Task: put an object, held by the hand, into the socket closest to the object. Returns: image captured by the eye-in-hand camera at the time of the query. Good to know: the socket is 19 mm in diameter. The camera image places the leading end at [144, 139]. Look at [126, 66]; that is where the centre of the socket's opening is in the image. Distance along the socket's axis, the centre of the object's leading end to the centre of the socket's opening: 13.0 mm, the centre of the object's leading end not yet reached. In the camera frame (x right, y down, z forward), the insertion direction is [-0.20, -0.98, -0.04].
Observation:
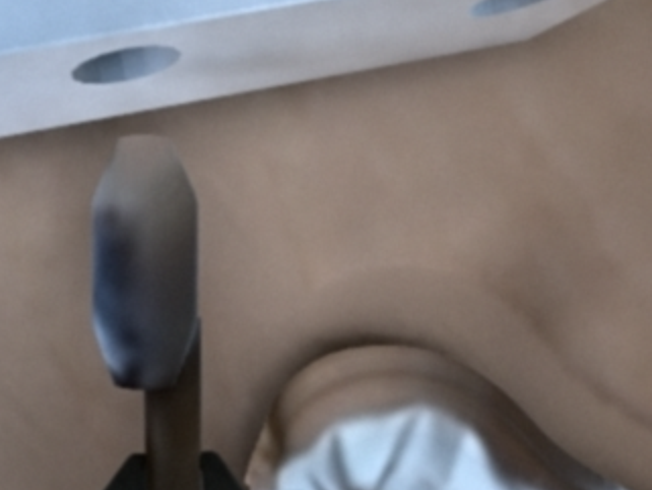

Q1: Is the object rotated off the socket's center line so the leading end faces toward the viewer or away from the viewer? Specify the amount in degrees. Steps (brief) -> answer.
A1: If it were straight, the object would be seen about 81° from end-on
It's seen about 80° from end-on
Its rear end leans 81 - 80 = 1° toward the viewer, so its leading end points away from the viewer
=> 1° away

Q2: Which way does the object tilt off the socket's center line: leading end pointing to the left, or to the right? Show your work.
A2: Leading end at [144, 139]
50 mm back along its center line: [148, 434]
If it were straight, that would be at [204, 426]
The difference has a component of 56.1 px to the left
At about 5.86 px/mm, that's 56.1 / 5.86 = 9.6 mm
Its rear end leans asin(9.6 / 50) = 11° that way, so its leading end points to the right
=> right

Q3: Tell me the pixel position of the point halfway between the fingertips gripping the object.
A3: [174, 479]

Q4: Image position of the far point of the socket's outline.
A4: [129, 80]

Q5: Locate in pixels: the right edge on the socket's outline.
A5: [181, 54]

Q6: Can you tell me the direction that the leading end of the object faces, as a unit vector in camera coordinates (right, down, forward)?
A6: [-0.01, -1.00, -0.02]

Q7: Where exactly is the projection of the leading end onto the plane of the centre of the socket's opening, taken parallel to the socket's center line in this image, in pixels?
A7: [129, 62]
